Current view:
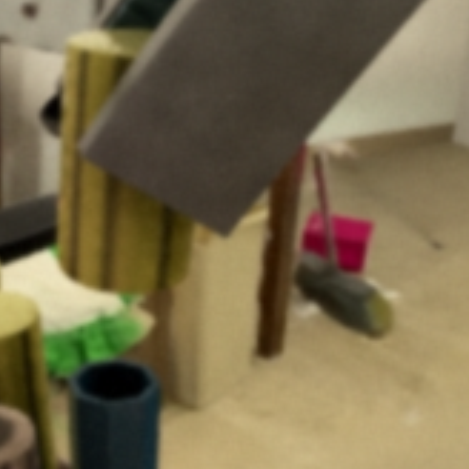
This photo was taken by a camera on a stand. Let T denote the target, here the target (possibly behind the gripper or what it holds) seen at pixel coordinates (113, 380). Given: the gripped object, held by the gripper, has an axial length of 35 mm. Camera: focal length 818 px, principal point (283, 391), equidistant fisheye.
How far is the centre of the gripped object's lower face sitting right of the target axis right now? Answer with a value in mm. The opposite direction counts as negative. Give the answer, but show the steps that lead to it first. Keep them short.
Lower end at (125, 263), target at (113, 380)
Gap along the axis ≈ 23.3 mm
Pushed straight on, it lands at (122, 391)
Its miss has a component of 9.1 px right
Scale that way ≈ 5.81 px/mm
Offset = 9.1 / 5.81 = 1.6 mm
=> 1.6
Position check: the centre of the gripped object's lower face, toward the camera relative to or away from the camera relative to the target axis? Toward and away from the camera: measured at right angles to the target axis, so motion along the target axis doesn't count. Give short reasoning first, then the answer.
Lower end at (125, 263), target at (113, 380)
Gap along the axis ≈ 23.3 mm
Pushed straight on, it lands at (122, 391)
Its miss has a component of 10.4 px toward the camera
Scale that way ≈ 3.02 px/mm
Offset = 10.4 / 3.02 = 3.4 mm
=> Toward
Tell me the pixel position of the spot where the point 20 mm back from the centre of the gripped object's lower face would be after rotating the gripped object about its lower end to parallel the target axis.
(129, 139)
